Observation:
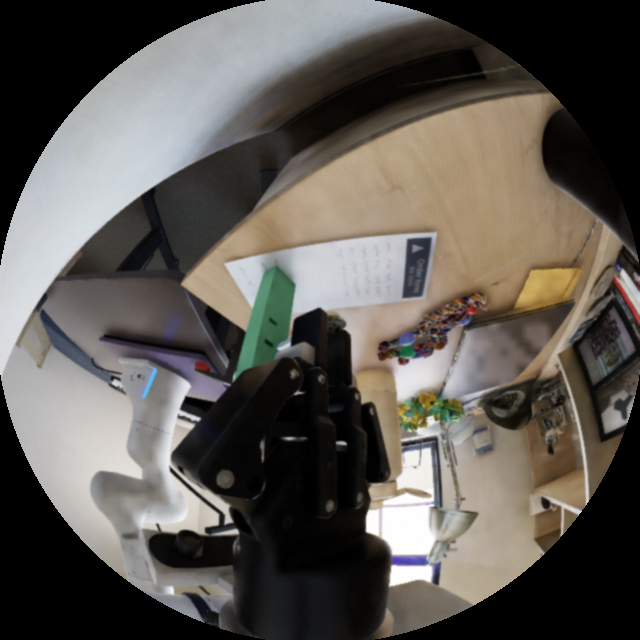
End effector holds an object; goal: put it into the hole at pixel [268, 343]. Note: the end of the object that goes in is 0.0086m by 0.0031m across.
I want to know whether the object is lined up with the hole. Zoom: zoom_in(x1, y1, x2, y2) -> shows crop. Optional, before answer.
zoom_in(210, 310, 310, 410)
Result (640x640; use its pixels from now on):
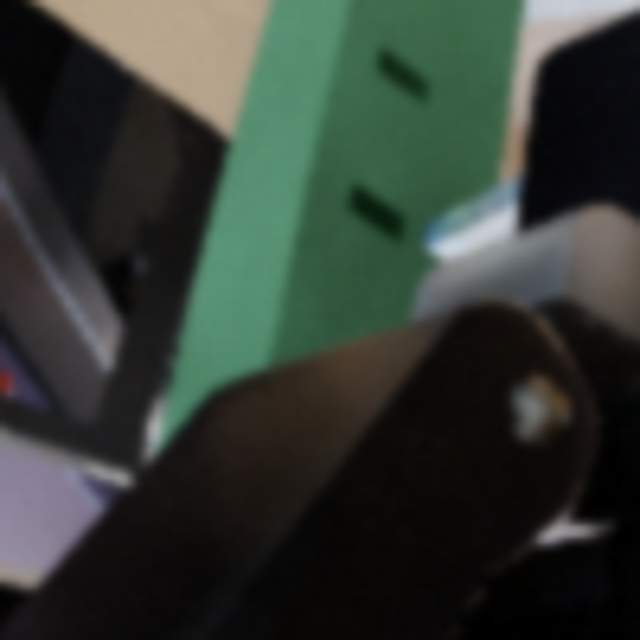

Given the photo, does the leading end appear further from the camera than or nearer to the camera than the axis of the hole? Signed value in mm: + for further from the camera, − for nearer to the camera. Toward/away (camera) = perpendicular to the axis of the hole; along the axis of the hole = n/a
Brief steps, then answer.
Leading end at [450, 247], hole at [377, 213]
Gap along the axis ≈ 13.3 mm
Pushed straight in, it lands at [369, 274]
Its miss has a component of 27.9 px nearer to the camera
Scale that way ≈ 5.42 px/mm
Offset = 27.9 / 5.42 = 5.1 mm
Answer: -5.1

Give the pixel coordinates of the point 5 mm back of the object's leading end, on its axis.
[481, 231]

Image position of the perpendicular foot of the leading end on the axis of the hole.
[456, 183]
